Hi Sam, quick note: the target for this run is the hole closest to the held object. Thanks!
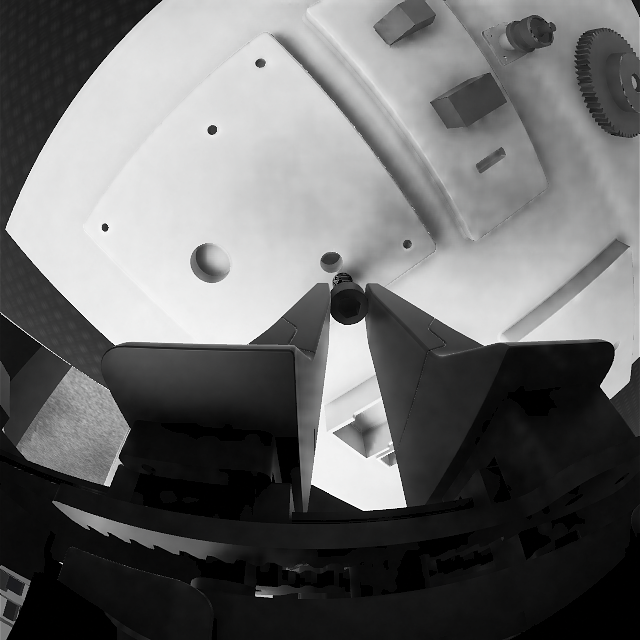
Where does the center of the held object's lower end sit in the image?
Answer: [342, 281]
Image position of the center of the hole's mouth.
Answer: [331, 262]
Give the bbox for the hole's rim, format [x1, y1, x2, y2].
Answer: [320, 251, 342, 272]
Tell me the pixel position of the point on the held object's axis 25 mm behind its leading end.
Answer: [348, 304]
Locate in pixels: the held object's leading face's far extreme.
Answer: [344, 291]
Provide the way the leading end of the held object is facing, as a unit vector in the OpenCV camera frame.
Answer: [-0.02, -0.41, 0.91]
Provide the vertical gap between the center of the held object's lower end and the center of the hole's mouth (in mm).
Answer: 1.8 mm
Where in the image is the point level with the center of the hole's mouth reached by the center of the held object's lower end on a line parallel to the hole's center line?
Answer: [341, 280]
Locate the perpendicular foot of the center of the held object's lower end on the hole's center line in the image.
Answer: [332, 264]
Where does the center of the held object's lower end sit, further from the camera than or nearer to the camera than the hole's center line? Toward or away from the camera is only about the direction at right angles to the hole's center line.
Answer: Further
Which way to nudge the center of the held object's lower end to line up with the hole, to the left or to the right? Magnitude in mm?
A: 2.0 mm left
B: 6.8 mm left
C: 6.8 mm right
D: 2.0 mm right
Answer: A
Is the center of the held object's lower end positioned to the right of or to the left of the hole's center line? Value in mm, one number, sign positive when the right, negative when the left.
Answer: +2.0
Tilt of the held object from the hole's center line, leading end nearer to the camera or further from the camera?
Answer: Further
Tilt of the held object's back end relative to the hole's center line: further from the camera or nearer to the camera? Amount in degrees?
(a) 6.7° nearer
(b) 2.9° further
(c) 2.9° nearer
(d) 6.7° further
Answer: a
